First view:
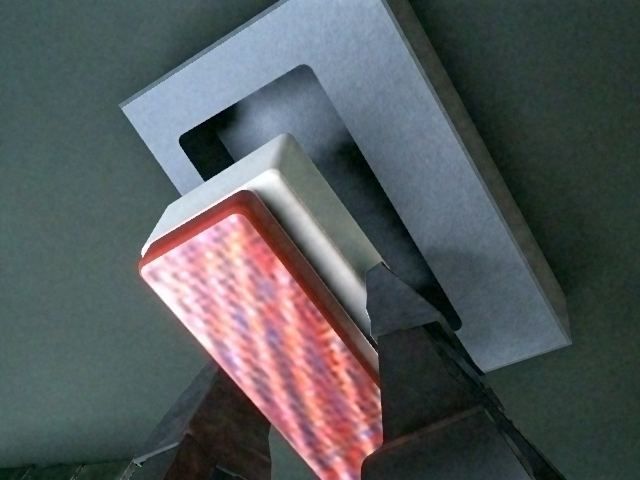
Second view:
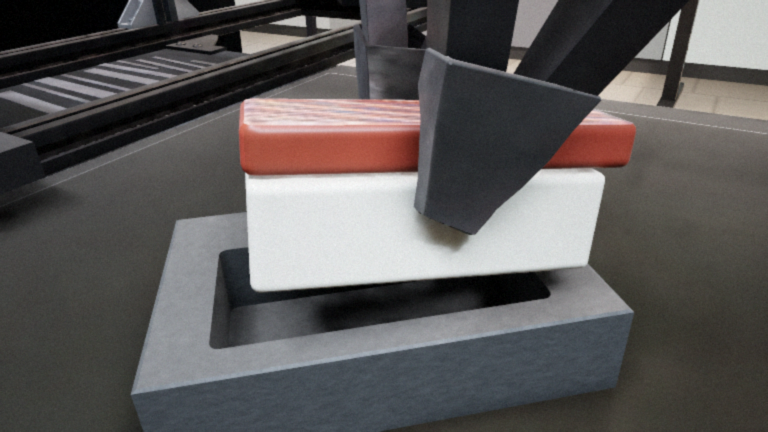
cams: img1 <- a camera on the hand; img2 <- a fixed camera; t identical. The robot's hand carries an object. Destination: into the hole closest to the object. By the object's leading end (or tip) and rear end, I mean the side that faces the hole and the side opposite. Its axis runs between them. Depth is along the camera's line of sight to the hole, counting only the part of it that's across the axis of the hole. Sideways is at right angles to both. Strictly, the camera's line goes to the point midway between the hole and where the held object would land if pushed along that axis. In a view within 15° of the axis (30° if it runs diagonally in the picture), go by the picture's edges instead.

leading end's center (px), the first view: (317, 285)
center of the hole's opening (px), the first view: (322, 234)
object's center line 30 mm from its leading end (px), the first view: (303, 370)
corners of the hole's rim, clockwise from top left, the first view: (175, 138), (306, 60), (465, 327), (335, 374)
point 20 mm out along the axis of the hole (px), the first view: (302, 277)
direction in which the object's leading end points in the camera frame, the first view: [0.08, -0.49, 0.87]
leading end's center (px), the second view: (409, 245)
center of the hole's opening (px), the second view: (373, 272)
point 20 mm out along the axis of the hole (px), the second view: (370, 196)
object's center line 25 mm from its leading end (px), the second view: (417, 135)
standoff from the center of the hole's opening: 8.7 mm
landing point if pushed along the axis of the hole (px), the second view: (409, 277)
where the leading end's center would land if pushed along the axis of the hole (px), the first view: (325, 266)

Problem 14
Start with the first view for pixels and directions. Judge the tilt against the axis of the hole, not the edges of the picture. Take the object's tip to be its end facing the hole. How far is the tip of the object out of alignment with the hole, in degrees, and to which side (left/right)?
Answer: 8 degrees, left

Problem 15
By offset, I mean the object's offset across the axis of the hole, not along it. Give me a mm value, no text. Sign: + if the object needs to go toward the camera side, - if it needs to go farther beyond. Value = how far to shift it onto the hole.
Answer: 7.8

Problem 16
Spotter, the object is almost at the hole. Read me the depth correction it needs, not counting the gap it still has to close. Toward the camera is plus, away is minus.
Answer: +7.8 mm

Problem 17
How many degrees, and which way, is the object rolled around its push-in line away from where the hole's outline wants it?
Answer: 2° counterclockwise.

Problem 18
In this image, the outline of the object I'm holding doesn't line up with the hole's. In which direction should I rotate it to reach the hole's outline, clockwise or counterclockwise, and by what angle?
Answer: Clockwise, 2°.
